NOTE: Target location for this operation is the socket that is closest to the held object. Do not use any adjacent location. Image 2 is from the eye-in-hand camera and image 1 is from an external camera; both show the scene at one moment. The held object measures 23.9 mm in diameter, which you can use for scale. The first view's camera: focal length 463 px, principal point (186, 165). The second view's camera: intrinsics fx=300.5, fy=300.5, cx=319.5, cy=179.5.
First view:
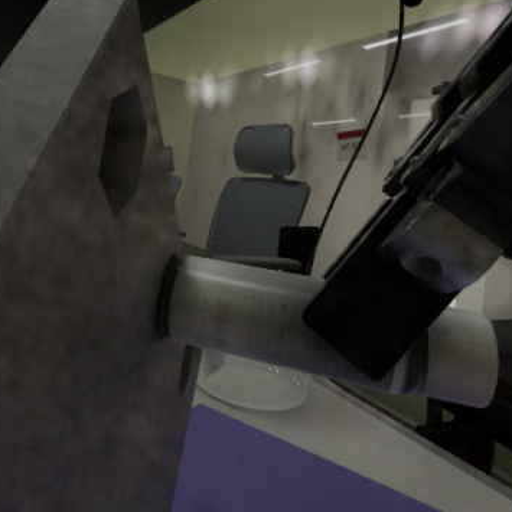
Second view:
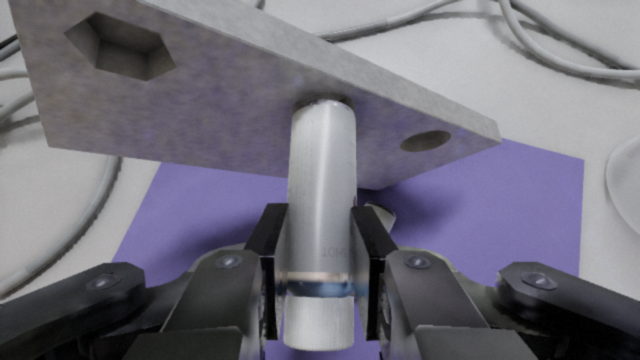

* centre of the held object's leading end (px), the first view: (174, 295)
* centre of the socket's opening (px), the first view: (167, 296)
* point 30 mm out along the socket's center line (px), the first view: (272, 315)
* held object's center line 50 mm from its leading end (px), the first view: (358, 334)
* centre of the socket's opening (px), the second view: (322, 111)
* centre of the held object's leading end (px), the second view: (323, 114)
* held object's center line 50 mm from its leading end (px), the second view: (320, 249)
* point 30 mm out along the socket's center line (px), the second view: (330, 185)
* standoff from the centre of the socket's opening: 2 mm
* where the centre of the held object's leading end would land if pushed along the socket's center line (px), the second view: (323, 110)
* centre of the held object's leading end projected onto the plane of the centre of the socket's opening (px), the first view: (168, 294)
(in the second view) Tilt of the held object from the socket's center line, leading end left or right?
right
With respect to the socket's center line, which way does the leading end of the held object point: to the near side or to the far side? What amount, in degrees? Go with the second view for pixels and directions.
far side, 1 degree
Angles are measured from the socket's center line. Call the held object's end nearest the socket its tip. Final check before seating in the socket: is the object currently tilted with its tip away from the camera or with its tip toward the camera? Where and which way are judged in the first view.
It is tilted with its tip 6° away from the camera.
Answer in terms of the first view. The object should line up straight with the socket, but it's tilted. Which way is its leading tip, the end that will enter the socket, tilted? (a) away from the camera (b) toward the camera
a
